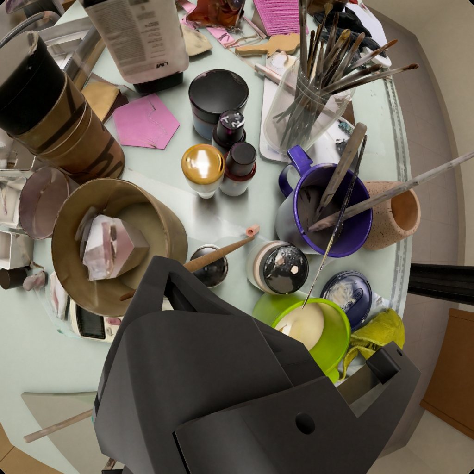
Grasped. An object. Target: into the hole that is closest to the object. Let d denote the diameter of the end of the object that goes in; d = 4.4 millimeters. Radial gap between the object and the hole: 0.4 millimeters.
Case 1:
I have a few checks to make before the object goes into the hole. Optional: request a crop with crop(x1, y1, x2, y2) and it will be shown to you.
crop(220, 160, 320, 260)
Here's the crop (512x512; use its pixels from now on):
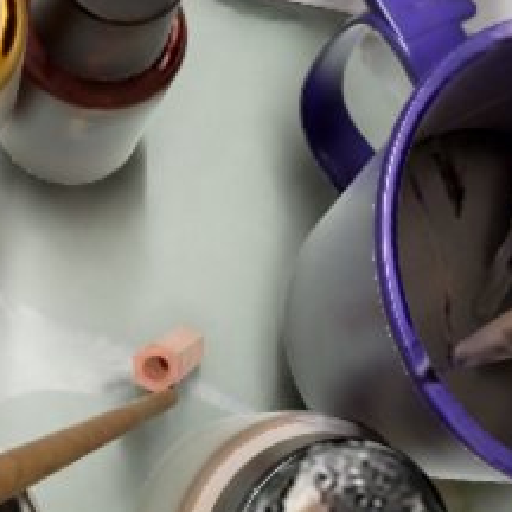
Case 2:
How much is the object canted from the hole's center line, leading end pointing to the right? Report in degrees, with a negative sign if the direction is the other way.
9
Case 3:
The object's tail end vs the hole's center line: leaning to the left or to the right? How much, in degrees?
Left, 9°
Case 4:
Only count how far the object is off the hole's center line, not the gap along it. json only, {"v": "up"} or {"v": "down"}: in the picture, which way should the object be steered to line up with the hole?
{"v": "up"}
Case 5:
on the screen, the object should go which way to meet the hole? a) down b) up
b
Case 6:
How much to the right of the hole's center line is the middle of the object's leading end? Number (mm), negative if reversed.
3.5
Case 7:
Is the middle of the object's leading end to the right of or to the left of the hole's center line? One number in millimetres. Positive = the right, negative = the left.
3.5
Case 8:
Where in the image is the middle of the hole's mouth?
[155, 368]
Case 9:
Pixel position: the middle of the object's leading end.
[171, 396]
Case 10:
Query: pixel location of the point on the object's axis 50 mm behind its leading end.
[73, 442]
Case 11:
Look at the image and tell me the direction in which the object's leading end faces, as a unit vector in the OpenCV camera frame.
[0.38, -0.14, 0.92]
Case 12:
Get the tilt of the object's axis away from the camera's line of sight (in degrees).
20°
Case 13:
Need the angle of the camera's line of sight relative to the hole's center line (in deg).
12°
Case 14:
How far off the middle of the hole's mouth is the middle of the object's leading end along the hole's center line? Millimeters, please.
Can't tell exactly when looking along the axis: about 0 to 8 mm. A side view would help.
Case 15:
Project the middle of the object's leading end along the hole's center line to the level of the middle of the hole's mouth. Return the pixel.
[172, 395]
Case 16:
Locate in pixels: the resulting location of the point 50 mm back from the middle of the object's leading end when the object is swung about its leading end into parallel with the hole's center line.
[122, 442]
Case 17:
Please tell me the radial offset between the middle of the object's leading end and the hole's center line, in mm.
6.4 mm
